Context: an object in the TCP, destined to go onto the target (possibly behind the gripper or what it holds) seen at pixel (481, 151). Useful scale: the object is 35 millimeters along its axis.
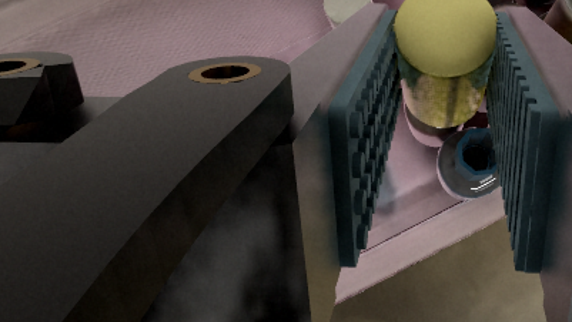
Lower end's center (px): [443, 89]
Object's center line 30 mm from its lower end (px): [445, 39]
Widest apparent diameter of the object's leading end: 81 px
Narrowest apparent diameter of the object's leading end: 76 px
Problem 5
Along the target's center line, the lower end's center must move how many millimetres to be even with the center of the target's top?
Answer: Hard to tell when looking along the axis: roughly 26 to 43 mm. A side view would settle it.
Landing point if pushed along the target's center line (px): [442, 115]
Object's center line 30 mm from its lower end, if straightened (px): [445, 54]
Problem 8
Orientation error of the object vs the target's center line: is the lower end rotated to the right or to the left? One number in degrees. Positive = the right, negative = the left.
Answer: 0
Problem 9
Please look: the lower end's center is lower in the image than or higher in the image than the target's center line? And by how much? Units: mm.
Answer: Higher, 12.1 mm
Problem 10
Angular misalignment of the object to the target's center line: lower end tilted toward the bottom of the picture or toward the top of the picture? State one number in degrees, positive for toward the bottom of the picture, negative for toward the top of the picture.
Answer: 6
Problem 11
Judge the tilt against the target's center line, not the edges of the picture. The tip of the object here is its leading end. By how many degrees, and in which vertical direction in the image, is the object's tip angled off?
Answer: 6° down
